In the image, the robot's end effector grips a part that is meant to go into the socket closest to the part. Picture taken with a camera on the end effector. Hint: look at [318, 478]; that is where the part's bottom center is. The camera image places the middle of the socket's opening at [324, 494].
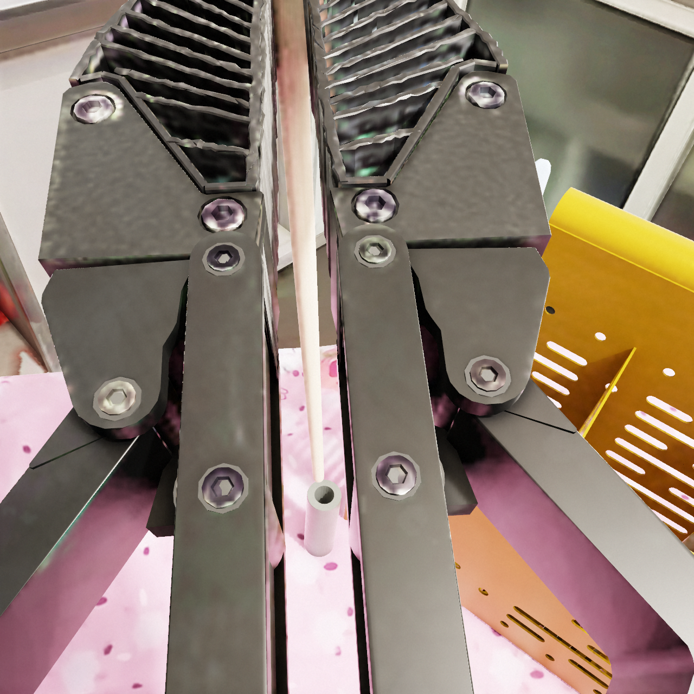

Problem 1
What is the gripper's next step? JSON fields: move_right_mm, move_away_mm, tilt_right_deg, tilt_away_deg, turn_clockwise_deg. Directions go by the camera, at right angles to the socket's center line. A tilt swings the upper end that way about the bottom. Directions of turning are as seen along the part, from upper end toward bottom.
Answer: {"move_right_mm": 3.1, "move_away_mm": 2.8, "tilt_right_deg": 4, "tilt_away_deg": 0, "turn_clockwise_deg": 0}

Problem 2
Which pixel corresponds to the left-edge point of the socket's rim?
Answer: [314, 493]

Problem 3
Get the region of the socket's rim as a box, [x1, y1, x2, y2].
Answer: [314, 485, 334, 504]

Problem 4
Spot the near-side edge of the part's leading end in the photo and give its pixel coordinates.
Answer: [318, 483]

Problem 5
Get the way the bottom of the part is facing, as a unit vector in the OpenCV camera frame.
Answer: [0.00, 0.65, 0.76]

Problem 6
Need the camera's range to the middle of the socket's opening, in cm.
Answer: 27.8 cm

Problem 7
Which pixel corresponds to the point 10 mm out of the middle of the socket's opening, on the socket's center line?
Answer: [325, 483]

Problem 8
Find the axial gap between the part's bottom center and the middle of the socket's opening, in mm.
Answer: 18.9

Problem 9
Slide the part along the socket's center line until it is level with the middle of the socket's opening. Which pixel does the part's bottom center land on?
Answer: [316, 500]
